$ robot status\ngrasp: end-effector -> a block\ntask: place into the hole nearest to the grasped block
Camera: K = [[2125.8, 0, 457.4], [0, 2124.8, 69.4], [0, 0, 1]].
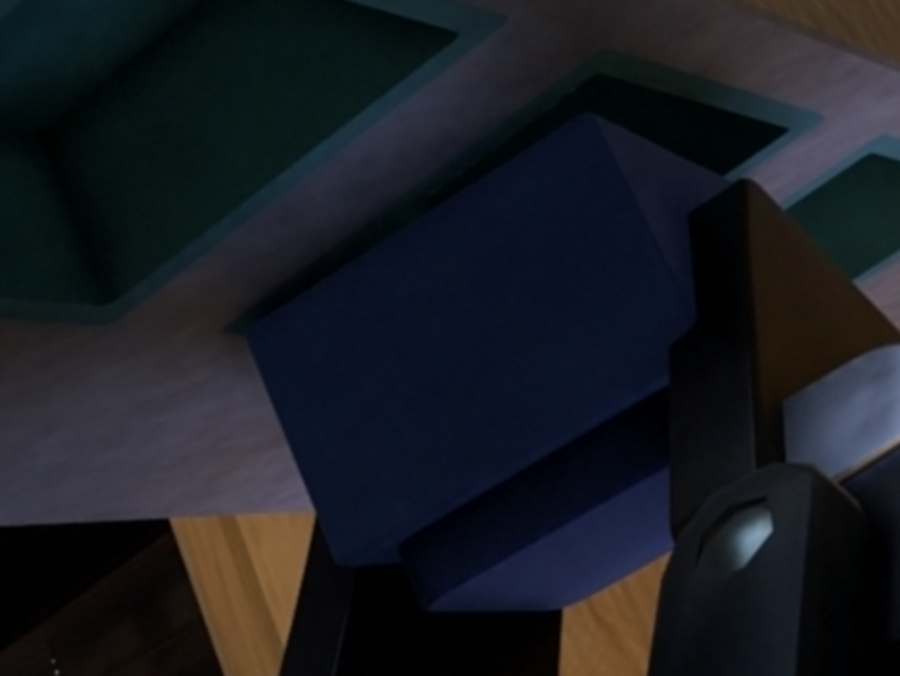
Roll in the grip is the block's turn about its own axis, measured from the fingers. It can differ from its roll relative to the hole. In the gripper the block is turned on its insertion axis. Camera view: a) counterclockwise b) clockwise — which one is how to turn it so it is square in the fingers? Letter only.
a
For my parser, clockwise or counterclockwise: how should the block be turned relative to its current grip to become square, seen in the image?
counterclockwise
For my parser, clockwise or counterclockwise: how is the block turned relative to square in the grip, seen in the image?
clockwise
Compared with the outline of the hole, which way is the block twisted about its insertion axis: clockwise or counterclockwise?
It's twisted clockwise.
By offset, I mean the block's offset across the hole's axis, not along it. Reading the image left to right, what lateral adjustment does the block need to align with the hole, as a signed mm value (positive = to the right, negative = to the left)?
+3.5 mm
